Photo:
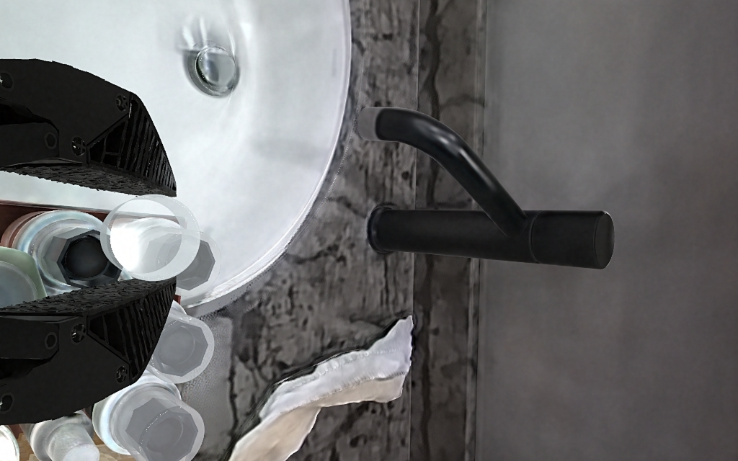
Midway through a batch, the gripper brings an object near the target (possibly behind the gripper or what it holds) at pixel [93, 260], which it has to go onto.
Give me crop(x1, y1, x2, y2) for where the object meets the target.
crop(0, 140, 240, 380)
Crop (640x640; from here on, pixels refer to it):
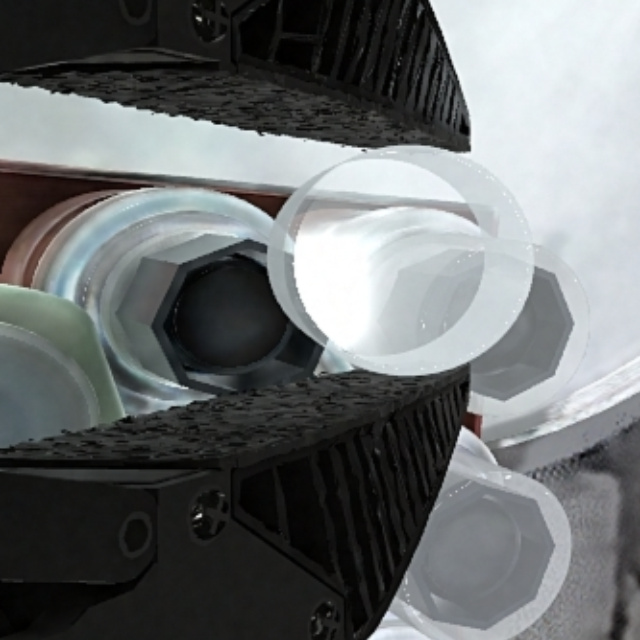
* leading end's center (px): [380, 257]
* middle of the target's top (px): [248, 322]
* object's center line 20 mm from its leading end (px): [398, 259]
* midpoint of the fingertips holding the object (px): [442, 257]
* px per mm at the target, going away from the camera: 7.1
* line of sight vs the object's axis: 7°
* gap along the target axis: 11.3 mm
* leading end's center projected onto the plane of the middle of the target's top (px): [355, 254]
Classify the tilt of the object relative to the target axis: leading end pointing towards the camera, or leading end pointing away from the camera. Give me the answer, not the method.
away
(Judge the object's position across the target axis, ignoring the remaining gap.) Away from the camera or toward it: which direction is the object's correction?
Toward the camera.
